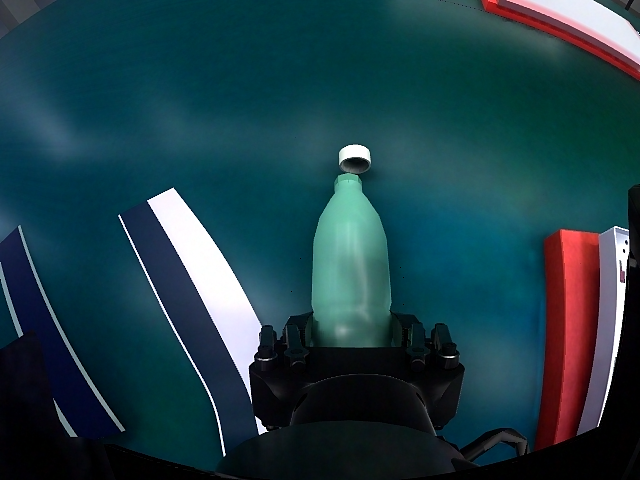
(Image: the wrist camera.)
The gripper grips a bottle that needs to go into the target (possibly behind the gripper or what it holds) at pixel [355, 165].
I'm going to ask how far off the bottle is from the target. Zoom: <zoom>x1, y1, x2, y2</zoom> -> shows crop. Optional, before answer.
<zoom>290, 130, 450, 290</zoom>
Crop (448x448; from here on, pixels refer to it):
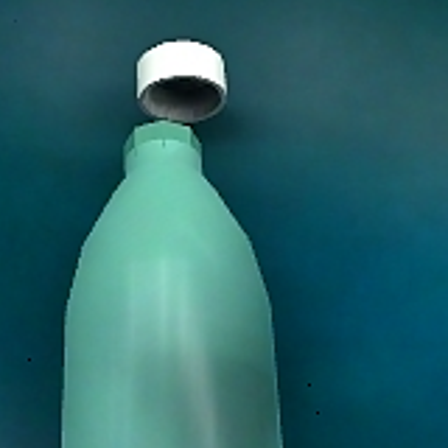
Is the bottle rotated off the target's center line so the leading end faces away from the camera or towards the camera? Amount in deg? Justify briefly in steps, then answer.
If it were straight, the bottle would be seen about 60° from end-on
It's seen about 51° from end-on
Its tail end leans 60 - 51 = 9° towards the camera, so its leading end points away from the camera
Answer: Away, 9°
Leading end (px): [162, 144]
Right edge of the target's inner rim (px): [221, 98]
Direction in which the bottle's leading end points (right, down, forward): [0.02, -0.88, 0.47]
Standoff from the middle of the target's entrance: 18.4 mm
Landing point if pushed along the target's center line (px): [160, 98]
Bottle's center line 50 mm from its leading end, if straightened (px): [167, 285]
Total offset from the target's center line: 7.8 mm
